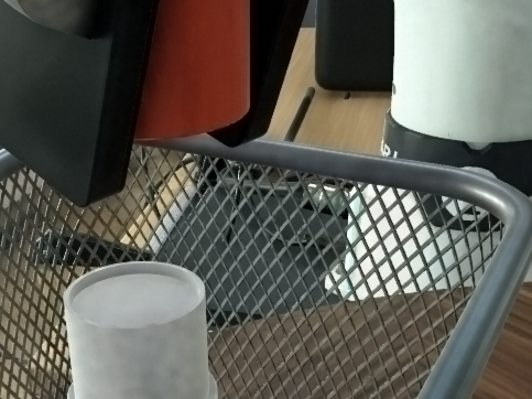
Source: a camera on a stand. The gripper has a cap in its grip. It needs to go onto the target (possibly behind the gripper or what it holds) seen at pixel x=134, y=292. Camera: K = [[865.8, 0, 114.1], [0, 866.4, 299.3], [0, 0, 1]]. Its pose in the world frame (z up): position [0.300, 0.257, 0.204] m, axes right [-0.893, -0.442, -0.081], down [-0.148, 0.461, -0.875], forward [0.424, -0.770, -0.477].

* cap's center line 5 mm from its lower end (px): (152, 75)
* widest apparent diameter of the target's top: 141 px
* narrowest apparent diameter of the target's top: 67 px
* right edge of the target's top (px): (205, 287)
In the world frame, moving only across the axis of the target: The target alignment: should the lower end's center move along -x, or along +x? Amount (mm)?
+x, 6.1 mm
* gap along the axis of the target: 30.7 mm
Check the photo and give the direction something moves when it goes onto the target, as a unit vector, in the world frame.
[0.00, 0.00, -1.00]
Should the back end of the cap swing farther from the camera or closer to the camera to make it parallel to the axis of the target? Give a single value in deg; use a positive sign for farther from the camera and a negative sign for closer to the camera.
0
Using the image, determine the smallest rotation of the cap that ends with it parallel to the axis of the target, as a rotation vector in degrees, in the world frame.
[-1, 1, 0]
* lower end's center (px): (154, 111)
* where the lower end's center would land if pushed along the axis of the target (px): (165, 301)
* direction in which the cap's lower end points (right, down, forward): [0.07, 0.88, 0.47]
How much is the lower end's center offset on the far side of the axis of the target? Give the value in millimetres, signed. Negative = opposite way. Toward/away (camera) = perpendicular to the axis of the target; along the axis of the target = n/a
-3.7
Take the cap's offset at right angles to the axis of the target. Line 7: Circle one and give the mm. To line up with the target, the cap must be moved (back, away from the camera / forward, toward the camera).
Back, away from the camera, 3.7 mm
